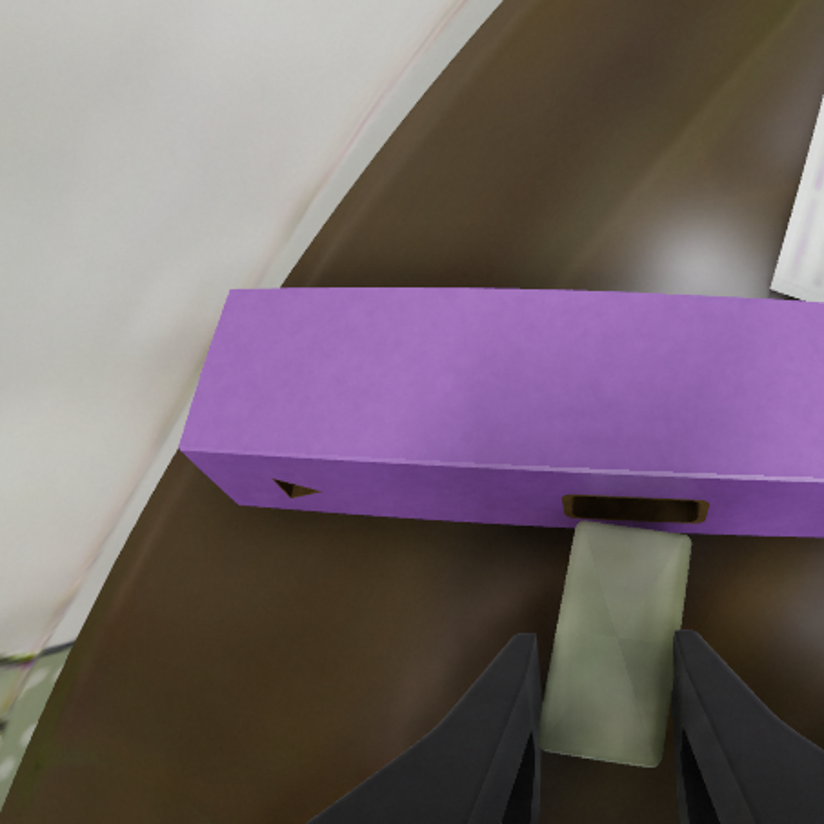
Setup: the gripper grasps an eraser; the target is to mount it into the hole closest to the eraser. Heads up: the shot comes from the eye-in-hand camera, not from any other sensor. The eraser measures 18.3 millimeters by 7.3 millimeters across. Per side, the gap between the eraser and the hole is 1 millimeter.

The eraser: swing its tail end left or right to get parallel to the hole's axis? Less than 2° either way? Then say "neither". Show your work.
Leading end at (634, 533)
30 mm back along its center line: (604, 719)
If it were straight, that would be at (624, 721)
The difference has a component of 20.7 px left
At about 6.78 px/mm, that's 20.7 / 6.78 = 3.1 mm
Its tail end leans asin(3.1 / 30) = 6° that way, so its leading end points right
Answer: right

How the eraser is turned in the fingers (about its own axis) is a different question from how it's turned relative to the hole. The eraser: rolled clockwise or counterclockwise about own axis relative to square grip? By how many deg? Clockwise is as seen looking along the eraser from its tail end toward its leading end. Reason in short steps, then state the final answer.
Across its leading end, its midline runs from (577, 525) to (691, 540)
Square in the fingers, that would run from (577, 524) to (691, 541)
So it's rolled about 1° counterclockwise
Answer: 1° counterclockwise

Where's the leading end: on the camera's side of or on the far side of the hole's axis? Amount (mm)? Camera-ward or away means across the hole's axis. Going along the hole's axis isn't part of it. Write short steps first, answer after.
Leading end at (634, 533), hole at (635, 509)
Gap along the axis ≈ 3.1 mm
Pushed straight in, it lands at (635, 514)
Its miss has a component of 5.2 px away from the camera
Scale that way ≈ 2.25 px/mm
Offset = 5.2 / 2.25 = 2.3 mm
Answer: 2.3 mm to the far side

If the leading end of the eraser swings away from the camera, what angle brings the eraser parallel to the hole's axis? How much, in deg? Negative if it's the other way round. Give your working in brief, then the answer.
If it were straight, the eraser would be seen about 71° from end-on
It's seen about 70° from end-on
Its tail end leans 71 - 70 = 1° towards the camera, so its leading end points away from the camera
Answer: -1

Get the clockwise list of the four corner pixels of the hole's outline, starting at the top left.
(569, 495), (702, 501), (696, 522), (572, 517)

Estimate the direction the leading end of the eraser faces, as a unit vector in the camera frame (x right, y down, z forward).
[0.17, -0.87, 0.46]

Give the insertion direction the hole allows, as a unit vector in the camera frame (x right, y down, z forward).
[0.06, -0.89, 0.45]

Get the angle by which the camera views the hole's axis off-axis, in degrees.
69

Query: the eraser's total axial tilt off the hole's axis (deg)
6
